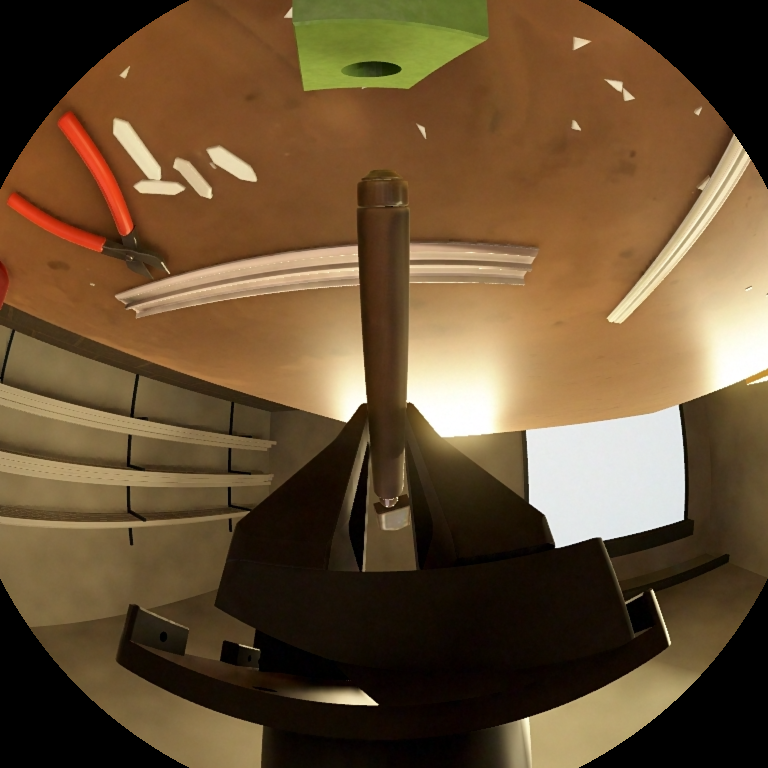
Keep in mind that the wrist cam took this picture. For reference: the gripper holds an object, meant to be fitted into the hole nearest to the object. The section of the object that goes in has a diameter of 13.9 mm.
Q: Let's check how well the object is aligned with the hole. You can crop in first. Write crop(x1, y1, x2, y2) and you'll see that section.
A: crop(270, 0, 640, 370)
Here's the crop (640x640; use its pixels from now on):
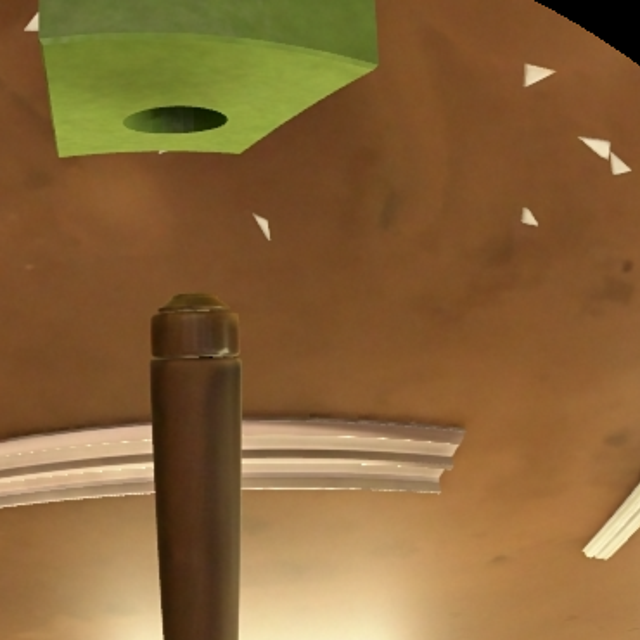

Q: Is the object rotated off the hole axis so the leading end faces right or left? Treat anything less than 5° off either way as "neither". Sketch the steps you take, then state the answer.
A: Leading end at (194, 294)
50 mm back along its center line: (199, 584)
If it were straight, that would be at (199, 570)
The difference has a component of 0.5 px left
At about 5.41 px/mm, that's 0.5 / 5.41 = 0.1 mm
Its rear end leans asin(0.1 / 50) = 0° that way
So: neither

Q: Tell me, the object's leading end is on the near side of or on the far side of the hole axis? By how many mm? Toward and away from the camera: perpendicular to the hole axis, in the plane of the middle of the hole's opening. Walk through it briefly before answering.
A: Leading end at (194, 294), hole at (175, 121)
Gap along the axis ≈ 30.4 mm
Pushed straight in, it lands at (189, 113)
Its miss has a component of 7.1 px to the near side
Scale that way ≈ 1.84 px/mm
Offset = 7.1 / 1.84 = 3.9 mm
So: Near side, 3.9 mm

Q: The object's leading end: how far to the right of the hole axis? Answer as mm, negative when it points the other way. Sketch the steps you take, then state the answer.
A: Leading end at (194, 294), hole at (175, 121)
Gap along the axis ≈ 30.4 mm
Pushed straight in, it lands at (189, 113)
Its miss has a component of 14.5 px right
Scale that way ≈ 6.95 px/mm
Offset = 14.5 / 6.95 = 2.1 mm
So: 2.1

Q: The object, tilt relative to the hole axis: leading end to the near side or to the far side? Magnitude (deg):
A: Far side, 6°

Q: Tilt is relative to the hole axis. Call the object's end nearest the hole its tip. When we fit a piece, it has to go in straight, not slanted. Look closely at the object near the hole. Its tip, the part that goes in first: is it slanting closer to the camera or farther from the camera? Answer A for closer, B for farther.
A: B
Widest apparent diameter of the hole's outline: 105 px
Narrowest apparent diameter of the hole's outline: 28 px
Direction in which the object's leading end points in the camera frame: [-0.02, -0.81, -0.58]
